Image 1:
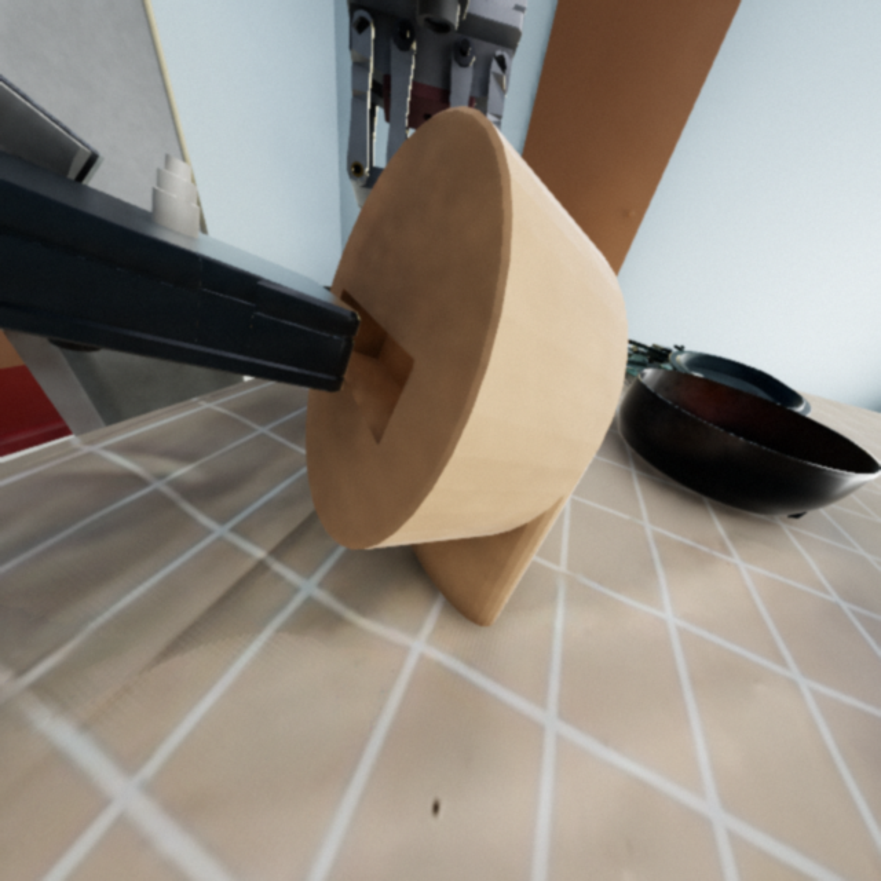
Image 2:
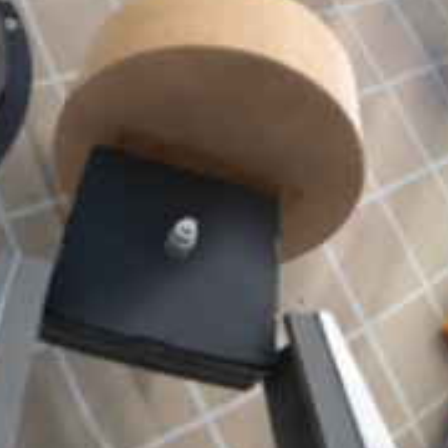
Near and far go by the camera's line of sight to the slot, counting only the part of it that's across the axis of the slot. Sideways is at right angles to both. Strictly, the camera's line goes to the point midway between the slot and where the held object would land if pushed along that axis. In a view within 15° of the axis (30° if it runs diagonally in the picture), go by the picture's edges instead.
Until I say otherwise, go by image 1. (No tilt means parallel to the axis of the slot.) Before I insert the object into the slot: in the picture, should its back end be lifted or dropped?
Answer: Lifted

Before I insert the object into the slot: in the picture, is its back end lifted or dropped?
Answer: Dropped

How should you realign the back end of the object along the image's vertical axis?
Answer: Tilt it up

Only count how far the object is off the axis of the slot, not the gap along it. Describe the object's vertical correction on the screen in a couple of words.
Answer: Move it down

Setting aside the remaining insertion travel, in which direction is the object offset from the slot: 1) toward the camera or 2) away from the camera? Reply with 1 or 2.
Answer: 2

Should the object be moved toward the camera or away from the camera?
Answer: toward the camera

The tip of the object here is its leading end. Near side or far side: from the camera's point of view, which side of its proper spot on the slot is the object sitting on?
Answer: Far side
